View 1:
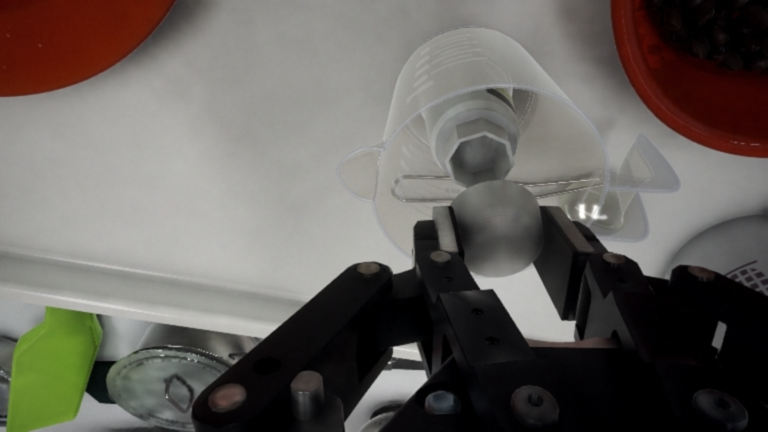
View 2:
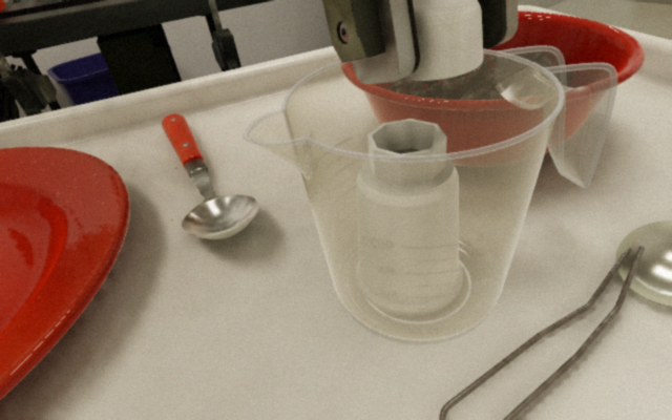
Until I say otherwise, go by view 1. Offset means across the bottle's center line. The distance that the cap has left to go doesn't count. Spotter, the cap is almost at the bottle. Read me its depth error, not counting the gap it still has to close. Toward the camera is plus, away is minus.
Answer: -7 mm
